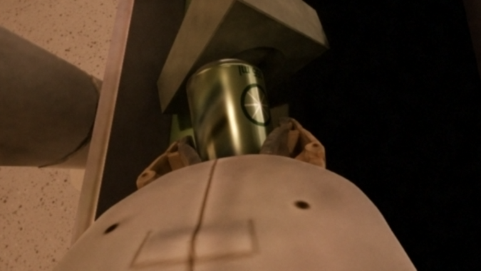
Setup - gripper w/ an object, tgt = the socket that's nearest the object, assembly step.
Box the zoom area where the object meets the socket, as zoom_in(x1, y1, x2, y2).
zoom_in(110, 0, 350, 240)
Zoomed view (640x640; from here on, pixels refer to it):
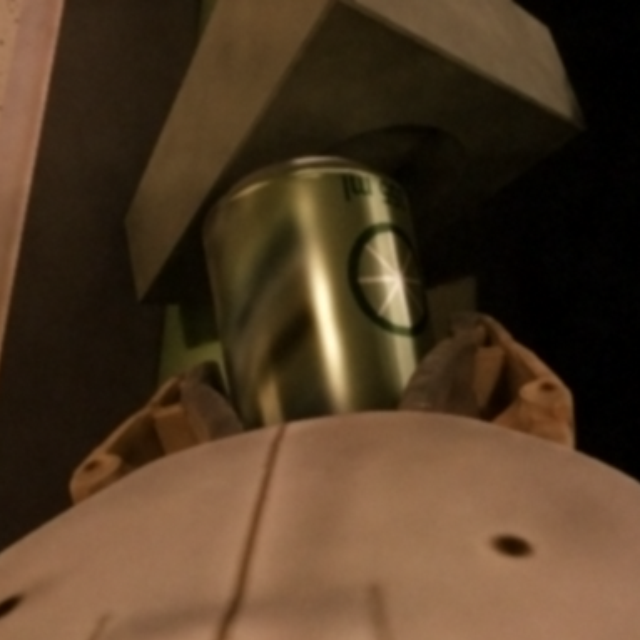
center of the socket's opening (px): [373, 193]
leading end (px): [301, 195]
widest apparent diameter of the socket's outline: 195 px
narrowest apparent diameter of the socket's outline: 101 px
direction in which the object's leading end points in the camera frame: [-0.18, -0.98, 0.08]
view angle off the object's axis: 66°
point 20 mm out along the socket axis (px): [387, 243]
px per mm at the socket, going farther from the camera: 1.5
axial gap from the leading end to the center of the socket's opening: 4.8 mm
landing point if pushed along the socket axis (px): [298, 182]
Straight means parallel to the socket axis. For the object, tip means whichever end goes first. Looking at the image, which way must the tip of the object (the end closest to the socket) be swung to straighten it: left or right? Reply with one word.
left
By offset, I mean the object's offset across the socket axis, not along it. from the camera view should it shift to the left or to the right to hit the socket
to the right
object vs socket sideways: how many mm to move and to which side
23.6 mm, right
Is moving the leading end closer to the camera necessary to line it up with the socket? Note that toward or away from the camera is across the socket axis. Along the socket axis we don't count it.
no
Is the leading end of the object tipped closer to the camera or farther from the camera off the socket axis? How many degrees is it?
closer, 7°
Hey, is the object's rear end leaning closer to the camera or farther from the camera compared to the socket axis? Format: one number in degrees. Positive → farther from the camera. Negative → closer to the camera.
7
